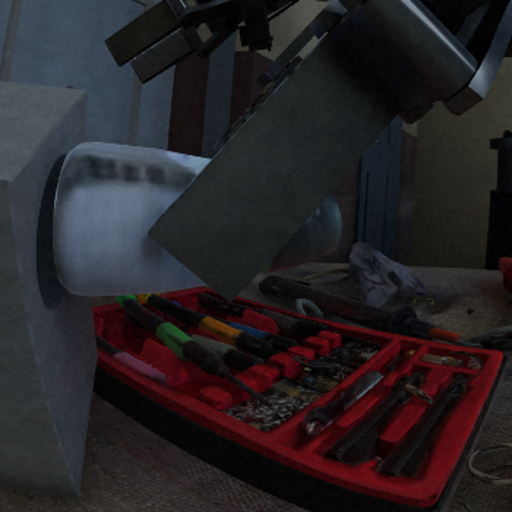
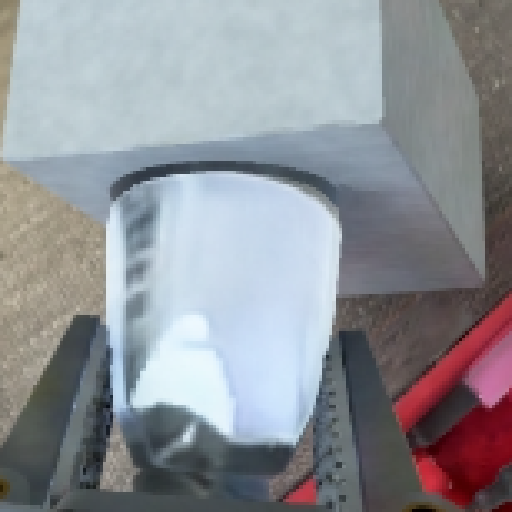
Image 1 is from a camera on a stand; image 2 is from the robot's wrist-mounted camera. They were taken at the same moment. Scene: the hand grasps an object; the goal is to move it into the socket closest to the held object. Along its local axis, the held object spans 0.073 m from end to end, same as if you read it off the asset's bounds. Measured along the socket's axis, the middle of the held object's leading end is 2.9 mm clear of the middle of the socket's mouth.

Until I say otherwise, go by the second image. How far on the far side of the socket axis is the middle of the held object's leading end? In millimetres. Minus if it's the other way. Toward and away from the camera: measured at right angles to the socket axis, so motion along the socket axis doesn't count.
-4.4
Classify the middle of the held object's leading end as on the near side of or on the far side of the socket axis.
Near side
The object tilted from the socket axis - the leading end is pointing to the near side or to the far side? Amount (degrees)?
1° to the far side
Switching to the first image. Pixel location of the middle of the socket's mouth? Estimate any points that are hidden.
[59, 231]
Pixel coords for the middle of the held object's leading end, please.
[70, 216]
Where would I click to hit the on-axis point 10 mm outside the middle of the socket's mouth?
[95, 235]
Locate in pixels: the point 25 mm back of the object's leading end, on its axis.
[162, 224]
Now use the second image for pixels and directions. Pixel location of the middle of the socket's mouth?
[223, 197]
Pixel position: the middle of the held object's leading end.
[224, 205]
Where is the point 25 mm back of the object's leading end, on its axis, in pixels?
[218, 337]
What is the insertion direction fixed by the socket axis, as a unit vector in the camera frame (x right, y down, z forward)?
[0.06, -0.91, 0.42]
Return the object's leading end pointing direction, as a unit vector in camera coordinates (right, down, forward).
[0.06, -0.90, 0.43]
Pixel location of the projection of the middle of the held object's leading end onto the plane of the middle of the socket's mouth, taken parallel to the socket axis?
[224, 190]
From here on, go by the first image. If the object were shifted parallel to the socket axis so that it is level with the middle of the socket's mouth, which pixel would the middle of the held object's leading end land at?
[60, 215]
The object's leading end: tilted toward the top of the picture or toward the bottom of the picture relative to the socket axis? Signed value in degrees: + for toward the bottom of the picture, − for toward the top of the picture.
+1
